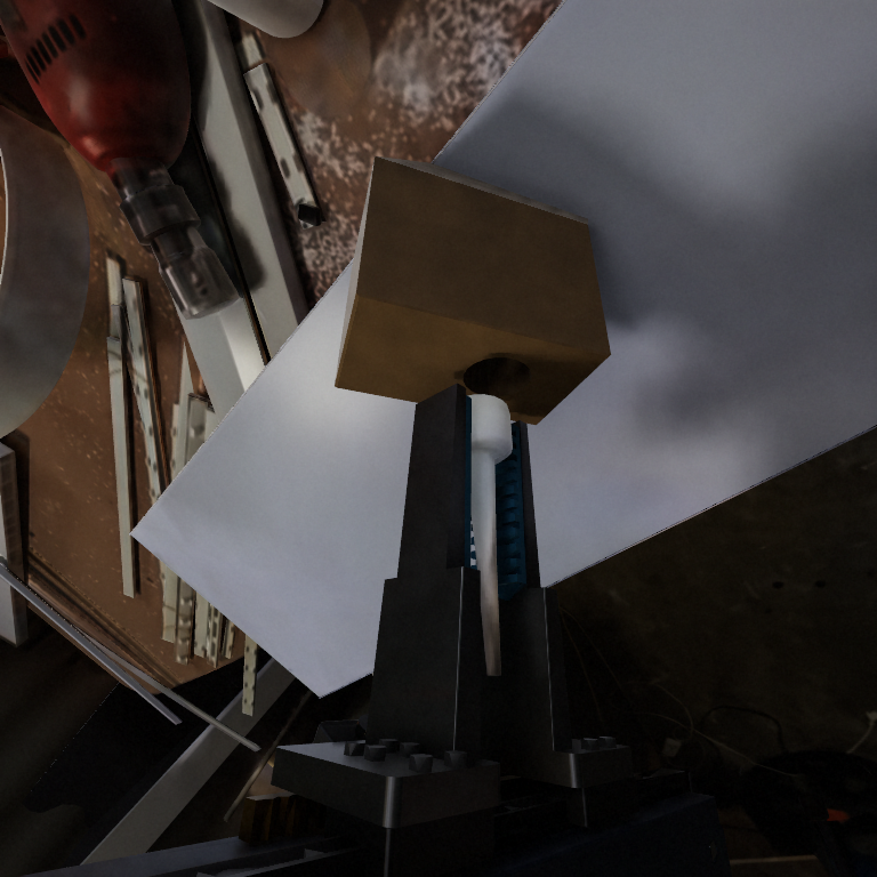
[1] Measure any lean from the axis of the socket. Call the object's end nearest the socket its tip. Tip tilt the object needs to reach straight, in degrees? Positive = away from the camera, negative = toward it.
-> -2°
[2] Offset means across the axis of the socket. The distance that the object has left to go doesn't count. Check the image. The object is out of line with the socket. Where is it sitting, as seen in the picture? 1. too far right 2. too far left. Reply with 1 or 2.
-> 2
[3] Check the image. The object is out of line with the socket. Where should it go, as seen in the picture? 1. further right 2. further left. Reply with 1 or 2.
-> 1
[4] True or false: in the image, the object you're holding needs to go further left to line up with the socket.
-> False
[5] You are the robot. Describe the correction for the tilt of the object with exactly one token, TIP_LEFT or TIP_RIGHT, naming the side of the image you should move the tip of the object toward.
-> TIP_RIGHT
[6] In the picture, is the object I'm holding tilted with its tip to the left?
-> Yes
